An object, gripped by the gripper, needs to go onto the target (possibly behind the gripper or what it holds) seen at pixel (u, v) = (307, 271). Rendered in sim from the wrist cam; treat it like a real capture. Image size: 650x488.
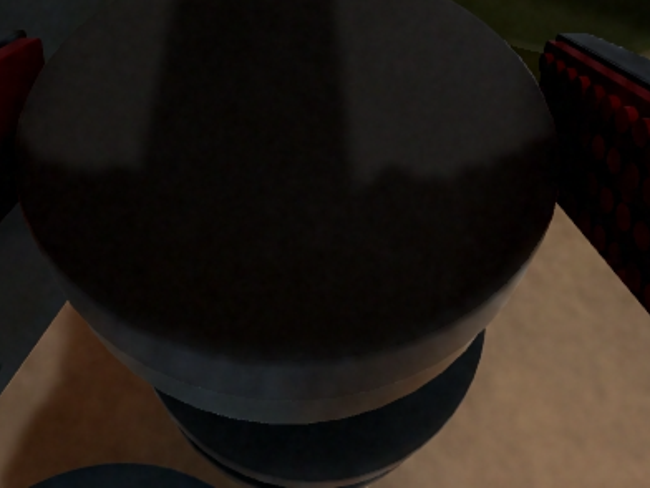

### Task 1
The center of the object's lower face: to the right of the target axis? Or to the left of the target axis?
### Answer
left
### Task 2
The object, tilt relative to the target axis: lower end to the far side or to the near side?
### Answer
near side
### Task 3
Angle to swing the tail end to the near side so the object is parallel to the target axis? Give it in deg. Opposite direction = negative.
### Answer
7.9
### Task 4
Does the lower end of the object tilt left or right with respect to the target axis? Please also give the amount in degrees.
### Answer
right, 1.3°
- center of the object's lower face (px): (282, 193)
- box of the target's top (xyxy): [131, 127, 486, 476]
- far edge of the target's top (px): (317, 126)
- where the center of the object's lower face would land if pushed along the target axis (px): (279, 268)
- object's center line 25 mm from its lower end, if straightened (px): (286, 109)
